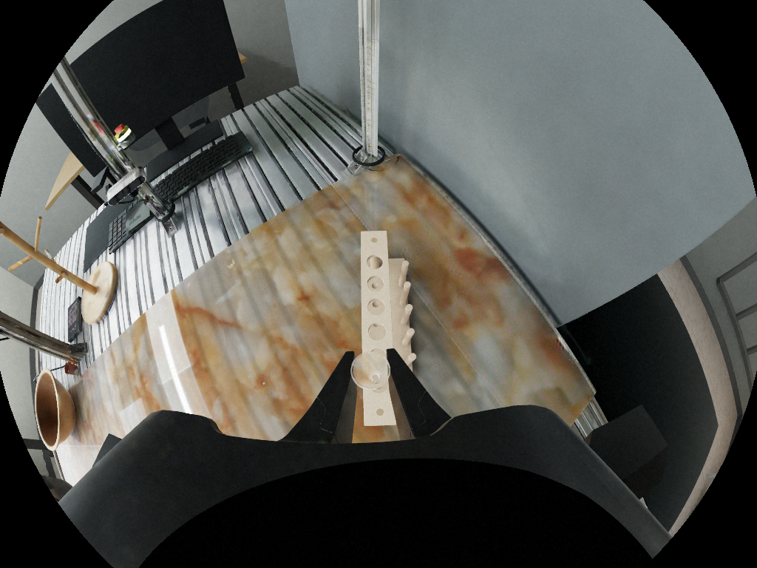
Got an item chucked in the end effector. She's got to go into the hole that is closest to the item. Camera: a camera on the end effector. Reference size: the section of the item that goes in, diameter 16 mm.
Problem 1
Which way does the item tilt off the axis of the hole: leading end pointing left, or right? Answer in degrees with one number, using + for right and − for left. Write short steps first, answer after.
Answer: Leading end at (375, 377)
50 mm back along its center line: (375, 376)
If it were straight, that would be at (375, 374)
The difference has a component of 0.6 px left
At about 1.15 px/mm, that's 0.6 / 1.15 = 0.5 mm
Its top leans asin(0.5 / 50) = 1° that way, so its leading end points right
Final answer: 1
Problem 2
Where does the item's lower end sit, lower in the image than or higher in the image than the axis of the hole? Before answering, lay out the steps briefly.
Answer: Leading end at (375, 377), hole at (378, 383)
Gap along the axis ≈ 3.1 mm
Pushed straight in, it lands at (375, 377)
Its miss has a component of 6.0 px up in the image
Scale that way ≈ 0.92 px/mm
Offset = 6.0 / 0.92 = 6.5 mm
Final answer: higher
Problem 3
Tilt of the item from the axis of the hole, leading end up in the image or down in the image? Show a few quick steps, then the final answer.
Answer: Leading end at (375, 377)
50 mm back along its center line: (375, 376)
If it were straight, that would be at (375, 374)
The difference has a component of 2.0 px down in the image
At about 1.13 px/mm, that's 2.0 / 1.13 = 1.8 mm
Its top leans asin(1.8 / 50) = 2° that way, so its leading end points up in the image
Final answer: up
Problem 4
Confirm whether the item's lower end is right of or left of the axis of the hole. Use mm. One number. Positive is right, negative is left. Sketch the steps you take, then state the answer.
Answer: Leading end at (375, 377), hole at (378, 383)
Gap along the axis ≈ 3.1 mm
Pushed straight in, it lands at (375, 377)
Its miss has a component of 3.0 px left
Scale that way ≈ 0.95 px/mm
Offset = 3.0 / 0.95 = 3.2 mm
Final answer: -3.2
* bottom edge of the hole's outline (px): (378, 392)
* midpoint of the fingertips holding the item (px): (368, 357)
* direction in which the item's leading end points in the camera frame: [0.00, 0.36, 0.93]
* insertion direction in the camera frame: [-0.01, 0.39, 0.92]
